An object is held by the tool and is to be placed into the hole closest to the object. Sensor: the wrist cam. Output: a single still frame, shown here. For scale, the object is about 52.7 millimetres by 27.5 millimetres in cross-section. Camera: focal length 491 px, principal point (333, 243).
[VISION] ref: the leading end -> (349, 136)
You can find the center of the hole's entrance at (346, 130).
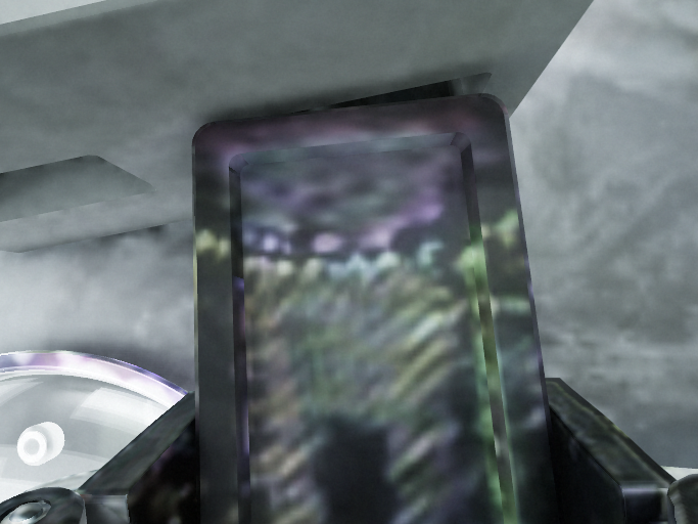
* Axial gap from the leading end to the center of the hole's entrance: 4 mm
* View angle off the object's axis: 68°
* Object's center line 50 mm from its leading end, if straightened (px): (399, 402)
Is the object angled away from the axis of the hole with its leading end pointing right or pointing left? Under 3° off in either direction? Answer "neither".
Right
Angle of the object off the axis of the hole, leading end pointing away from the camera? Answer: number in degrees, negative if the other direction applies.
3
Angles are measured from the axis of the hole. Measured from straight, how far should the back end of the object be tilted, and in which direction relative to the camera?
3°, away from the camera
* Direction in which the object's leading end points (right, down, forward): [-0.06, -0.98, 0.18]
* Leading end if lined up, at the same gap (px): (350, 149)
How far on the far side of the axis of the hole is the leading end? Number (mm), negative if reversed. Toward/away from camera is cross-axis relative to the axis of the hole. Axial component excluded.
-7
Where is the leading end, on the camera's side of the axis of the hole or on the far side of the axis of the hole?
Camera's side
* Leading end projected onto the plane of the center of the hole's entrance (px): (345, 117)
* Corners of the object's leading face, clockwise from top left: (194, 120), (500, 88), (470, 150), (240, 171)
